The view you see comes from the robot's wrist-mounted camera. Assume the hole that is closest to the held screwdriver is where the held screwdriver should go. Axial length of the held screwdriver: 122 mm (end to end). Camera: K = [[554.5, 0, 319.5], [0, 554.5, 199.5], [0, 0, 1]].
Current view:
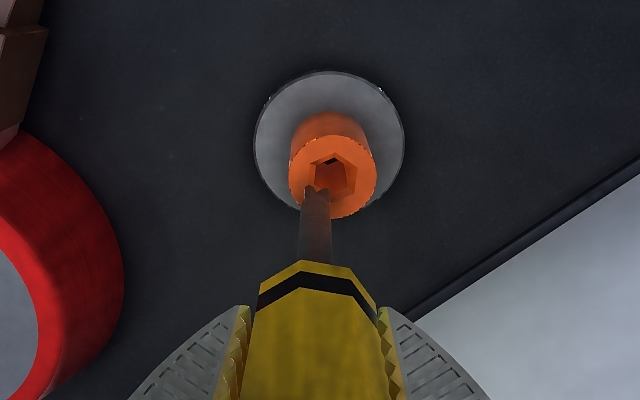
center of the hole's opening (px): [332, 178]
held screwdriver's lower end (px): [315, 196]
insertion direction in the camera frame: [-0.02, -0.38, 0.92]
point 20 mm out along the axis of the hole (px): [335, 203]
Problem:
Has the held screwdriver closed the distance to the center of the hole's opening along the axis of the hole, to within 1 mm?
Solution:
yes
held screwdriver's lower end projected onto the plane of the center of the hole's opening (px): [315, 195]
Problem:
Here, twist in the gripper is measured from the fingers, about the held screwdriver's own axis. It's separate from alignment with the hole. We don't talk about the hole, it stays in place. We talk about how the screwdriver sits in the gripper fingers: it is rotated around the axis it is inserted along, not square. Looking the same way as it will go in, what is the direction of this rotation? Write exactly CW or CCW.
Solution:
CW
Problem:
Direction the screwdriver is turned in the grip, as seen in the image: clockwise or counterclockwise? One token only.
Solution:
clockwise
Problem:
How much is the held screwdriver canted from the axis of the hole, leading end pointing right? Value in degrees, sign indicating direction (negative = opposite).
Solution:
1
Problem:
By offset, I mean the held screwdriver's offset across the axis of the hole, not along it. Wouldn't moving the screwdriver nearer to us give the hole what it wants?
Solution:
Yes
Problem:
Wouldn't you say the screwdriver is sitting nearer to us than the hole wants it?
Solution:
No
